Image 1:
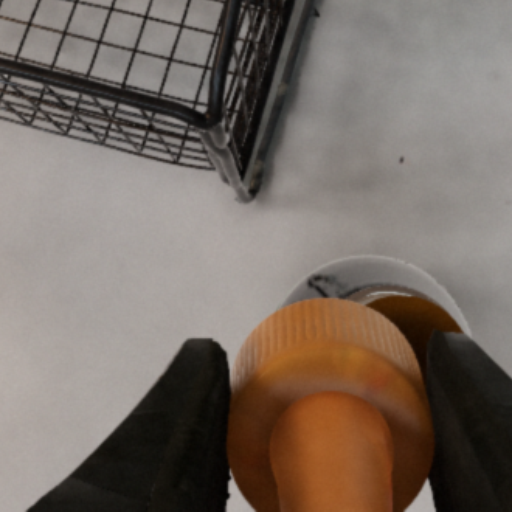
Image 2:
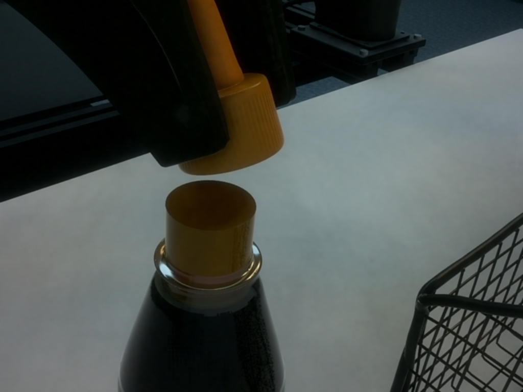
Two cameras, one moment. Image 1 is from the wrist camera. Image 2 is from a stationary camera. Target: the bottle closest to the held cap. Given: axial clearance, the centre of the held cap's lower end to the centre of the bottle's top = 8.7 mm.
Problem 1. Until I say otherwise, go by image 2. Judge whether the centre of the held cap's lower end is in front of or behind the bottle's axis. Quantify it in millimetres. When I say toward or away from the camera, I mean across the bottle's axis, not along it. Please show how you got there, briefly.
Leading end at (231, 154), bottle at (211, 203)
Gap along the axis ≈ 8.7 mm
Pushed straight on, it lands at (230, 179)
Its miss has a component of 25.1 px away from the viewer
Scale that way ≈ 1.87 px/mm
Offset = 25.1 / 1.87 = 13.4 mm
Answer: 13.4 mm behind
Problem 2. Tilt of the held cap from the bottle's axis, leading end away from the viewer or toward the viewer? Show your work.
If it were straight, the held cap would be seen about 61° from end-on
It's seen about 73° from end-on
Its rear end leans 73 - 61 = 12° away from the viewer, so its leading end points toward the viewer
Answer: toward
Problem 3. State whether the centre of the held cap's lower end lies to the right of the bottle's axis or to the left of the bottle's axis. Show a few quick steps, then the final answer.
Leading end at (231, 154), bottle at (211, 203)
Gap along the axis ≈ 8.7 mm
Pushed straight on, it lands at (230, 179)
Its miss has a component of 17.5 px to the right
Scale that way ≈ 3.49 px/mm
Offset = 17.5 / 3.49 = 5.0 mm
Answer: right
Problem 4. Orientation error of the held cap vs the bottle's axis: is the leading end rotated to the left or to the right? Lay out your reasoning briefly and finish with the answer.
Leading end at (231, 154)
30 mm back along its center line: (205, 51)
If it were straight, that would be at (238, 54)
The difference has a component of 33.8 px to the left
At about 3.76 px/mm, that's 33.8 / 3.76 = 9.0 mm
Its rear end leans asin(9.0 / 30) = 17° that way, so its leading end points to the right
Answer: right
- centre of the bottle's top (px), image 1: (402, 366)
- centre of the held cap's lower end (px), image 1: (325, 388)
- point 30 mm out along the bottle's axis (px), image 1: (430, 371)
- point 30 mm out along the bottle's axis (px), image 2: (216, 104)
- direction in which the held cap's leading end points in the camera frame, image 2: [0.22, 0.90, 0.37]
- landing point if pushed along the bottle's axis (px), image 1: (323, 385)
